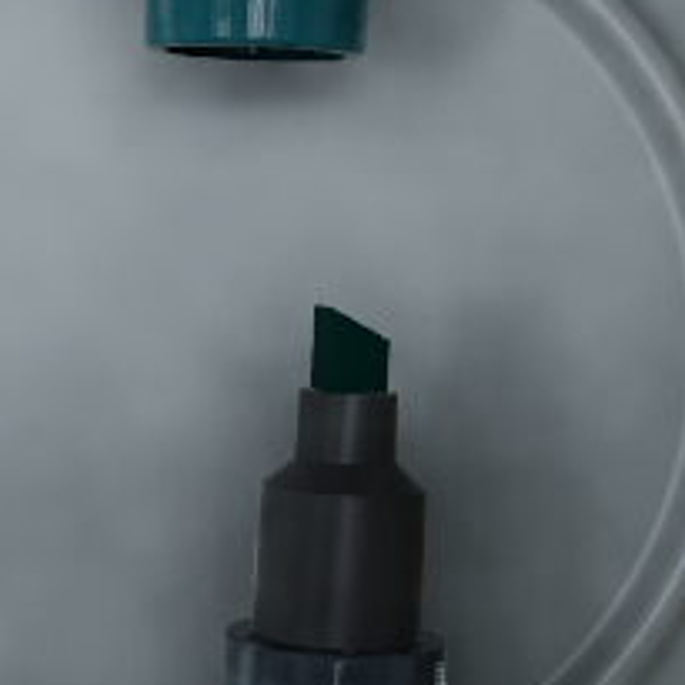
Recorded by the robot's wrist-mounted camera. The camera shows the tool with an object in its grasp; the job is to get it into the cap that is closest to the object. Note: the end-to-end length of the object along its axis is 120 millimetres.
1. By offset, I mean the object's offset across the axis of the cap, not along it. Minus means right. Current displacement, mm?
-7.5 mm
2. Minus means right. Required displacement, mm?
7.5 mm
